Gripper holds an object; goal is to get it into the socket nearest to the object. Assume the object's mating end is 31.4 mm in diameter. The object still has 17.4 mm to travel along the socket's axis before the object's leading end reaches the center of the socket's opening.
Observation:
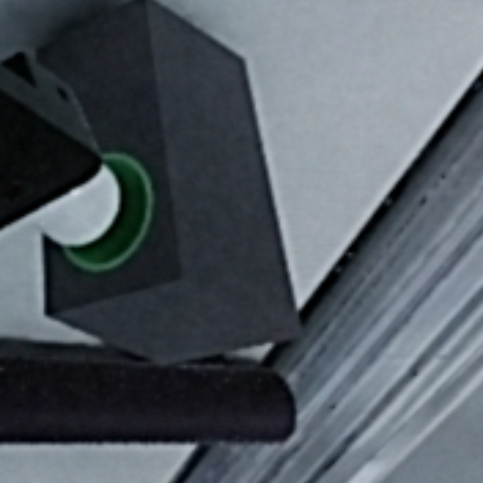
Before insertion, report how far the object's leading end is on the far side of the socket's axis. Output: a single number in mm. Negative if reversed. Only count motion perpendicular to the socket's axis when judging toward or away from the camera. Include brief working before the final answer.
Leading end at (81, 204), socket at (102, 210)
Gap along the axis ≈ 17.4 mm
Pushed straight in, it lands at (122, 224)
Its miss has a component of 23.7 px nearer to the camera
Scale that way ≈ 2.58 px/mm
Offset = 23.7 / 2.58 = 9.2 mm
Final answer: -9.2

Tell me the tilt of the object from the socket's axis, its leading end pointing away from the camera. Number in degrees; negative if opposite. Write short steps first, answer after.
If it were straight, the object would be seen about 46° from end-on
It's seen about 40° from end-on
Its tail end leans 46 - 40 = 6° nearer to the camera, so its leading end points further from the camera
Final answer: 6

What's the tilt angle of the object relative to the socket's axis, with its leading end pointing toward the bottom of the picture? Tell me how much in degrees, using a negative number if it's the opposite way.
7

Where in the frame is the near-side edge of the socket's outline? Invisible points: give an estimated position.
(141, 229)

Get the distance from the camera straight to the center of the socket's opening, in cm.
29.8 cm
